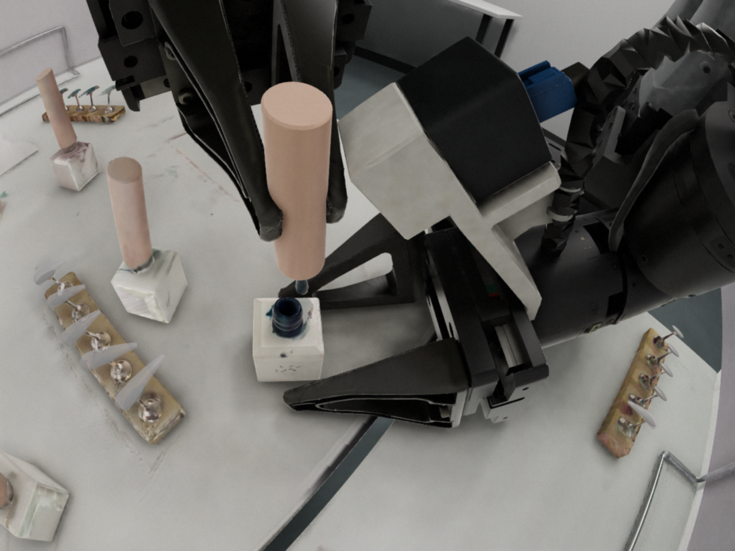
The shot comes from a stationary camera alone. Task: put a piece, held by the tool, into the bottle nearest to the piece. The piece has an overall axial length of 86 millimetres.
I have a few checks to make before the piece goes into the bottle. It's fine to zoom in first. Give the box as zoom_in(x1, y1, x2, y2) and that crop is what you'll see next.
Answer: zoom_in(250, 230, 350, 330)
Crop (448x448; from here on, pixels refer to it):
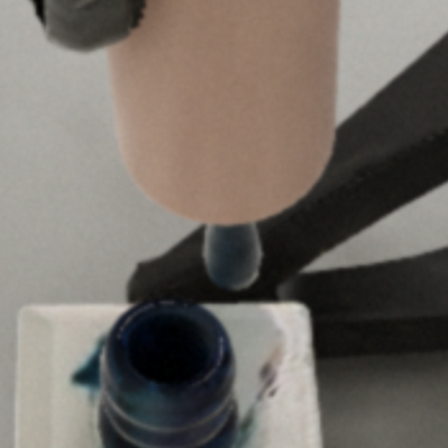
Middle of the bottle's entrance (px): [168, 344]
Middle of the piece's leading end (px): [233, 271]
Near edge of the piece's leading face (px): [233, 295]
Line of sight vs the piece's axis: 23.9 deg
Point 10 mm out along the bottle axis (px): [169, 277]
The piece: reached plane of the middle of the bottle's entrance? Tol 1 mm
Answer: No
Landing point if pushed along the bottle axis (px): [229, 340]
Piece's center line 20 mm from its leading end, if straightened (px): [245, 112]
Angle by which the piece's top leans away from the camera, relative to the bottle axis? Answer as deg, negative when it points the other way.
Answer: -12.7
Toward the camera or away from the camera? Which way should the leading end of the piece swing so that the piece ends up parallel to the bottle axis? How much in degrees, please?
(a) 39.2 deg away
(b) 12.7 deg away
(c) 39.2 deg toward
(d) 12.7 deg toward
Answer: d
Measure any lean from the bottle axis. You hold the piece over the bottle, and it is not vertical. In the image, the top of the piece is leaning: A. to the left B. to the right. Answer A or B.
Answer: A
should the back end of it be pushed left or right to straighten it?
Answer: right
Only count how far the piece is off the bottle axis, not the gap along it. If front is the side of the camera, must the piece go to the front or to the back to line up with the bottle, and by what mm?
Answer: To the front, 0.7 mm.
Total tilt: 13.1 deg
